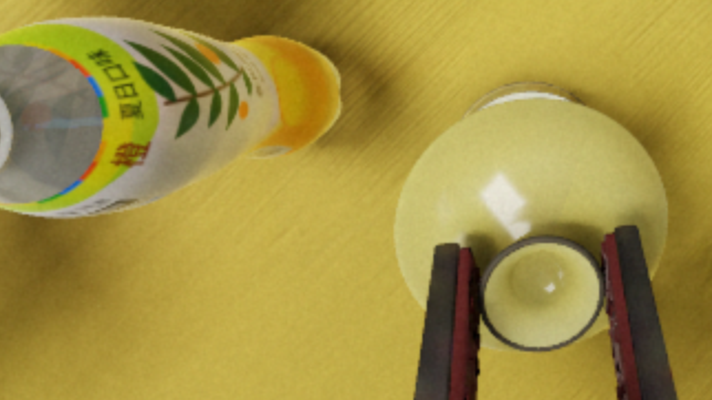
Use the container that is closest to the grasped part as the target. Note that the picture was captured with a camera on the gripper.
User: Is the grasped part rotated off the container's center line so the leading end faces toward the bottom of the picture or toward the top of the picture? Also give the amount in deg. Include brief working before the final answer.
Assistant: Leading end at (536, 228)
30 mm back along its center line: (542, 293)
If it were straight, that would be at (538, 273)
The difference has a component of 21.3 px toward the bottom of the picture
At about 4.54 px/mm, that's 21.3 / 4.54 = 4.7 mm
Its back end leans asin(4.7 / 30) = 9° that way, so its leading end points toward the top of the picture
So: 9 deg up
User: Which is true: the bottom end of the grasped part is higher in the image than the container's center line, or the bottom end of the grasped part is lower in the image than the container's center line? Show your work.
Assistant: Leading end at (536, 228), container at (531, 175)
Gap along the axis ≈ 128.5 mm
Pushed straight in, it lands at (532, 150)
Its miss has a component of 24.9 px toward the top of the picture
Scale that way ≈ 1.87 px/mm
Offset = 24.9 / 1.87 = 13.3 mm
So: higher
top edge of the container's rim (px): (531, 94)
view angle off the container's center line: 12 deg
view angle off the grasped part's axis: 27 deg
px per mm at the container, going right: 1.9
